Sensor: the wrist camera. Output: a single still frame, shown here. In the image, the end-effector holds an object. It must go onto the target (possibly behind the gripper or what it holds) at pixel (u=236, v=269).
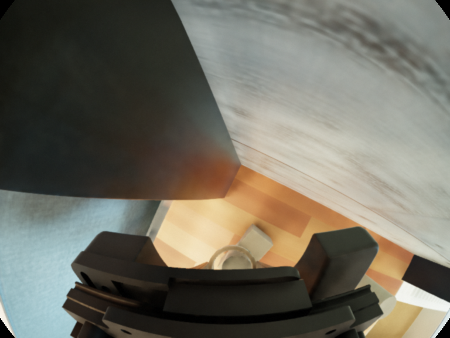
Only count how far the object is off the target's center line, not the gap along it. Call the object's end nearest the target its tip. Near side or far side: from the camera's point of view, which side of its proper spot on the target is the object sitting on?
Near side
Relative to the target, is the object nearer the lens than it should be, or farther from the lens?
Nearer
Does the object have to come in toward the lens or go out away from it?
out
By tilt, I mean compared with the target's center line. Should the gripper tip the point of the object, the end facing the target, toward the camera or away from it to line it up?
Toward the camera
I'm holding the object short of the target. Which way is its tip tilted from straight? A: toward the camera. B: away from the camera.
B
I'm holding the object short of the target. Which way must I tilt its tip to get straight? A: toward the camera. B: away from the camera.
A
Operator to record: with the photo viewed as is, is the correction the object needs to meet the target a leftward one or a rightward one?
Rightward
